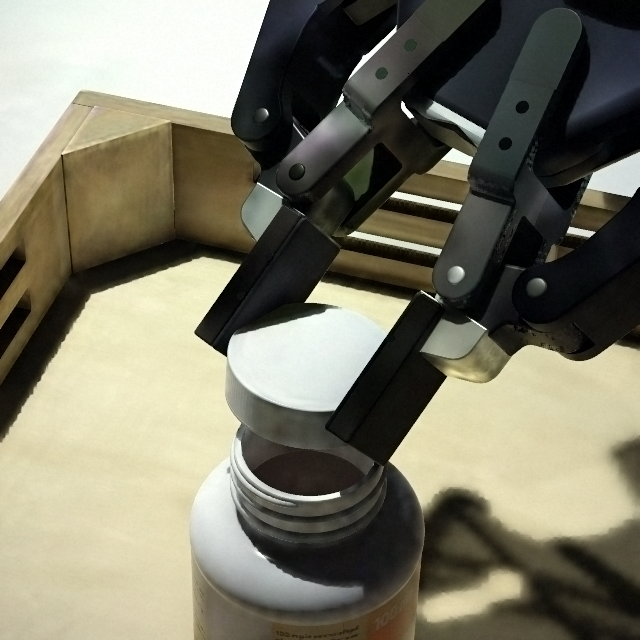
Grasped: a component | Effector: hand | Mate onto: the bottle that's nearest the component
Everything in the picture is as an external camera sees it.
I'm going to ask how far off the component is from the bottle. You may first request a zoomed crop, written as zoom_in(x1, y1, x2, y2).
zoom_in(150, 270, 460, 580)
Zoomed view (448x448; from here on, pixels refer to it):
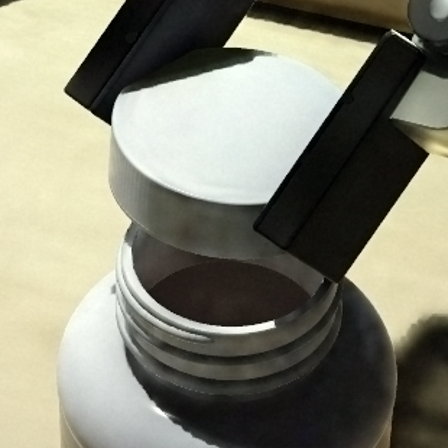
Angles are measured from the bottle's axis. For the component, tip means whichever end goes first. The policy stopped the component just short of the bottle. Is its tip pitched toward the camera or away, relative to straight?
Its tip is pitched toward the camera.
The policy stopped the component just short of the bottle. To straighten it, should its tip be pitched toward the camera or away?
Its tip should be pitched away from the camera.
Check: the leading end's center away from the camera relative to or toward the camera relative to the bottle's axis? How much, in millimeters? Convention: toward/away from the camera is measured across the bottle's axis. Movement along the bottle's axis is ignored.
12.6 mm away
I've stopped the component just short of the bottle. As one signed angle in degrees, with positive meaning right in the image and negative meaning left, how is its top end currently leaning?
3°
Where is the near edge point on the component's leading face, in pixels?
[229, 260]
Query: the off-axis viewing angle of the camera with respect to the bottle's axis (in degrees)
44
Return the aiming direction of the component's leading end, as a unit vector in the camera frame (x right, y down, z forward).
[-0.07, 0.79, 0.61]
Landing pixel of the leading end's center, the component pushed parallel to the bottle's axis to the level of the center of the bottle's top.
[231, 198]
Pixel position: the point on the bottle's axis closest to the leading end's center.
[230, 232]
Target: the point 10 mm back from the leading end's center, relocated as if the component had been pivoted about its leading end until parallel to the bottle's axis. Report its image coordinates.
[233, 131]
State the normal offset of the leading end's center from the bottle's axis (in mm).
12.6
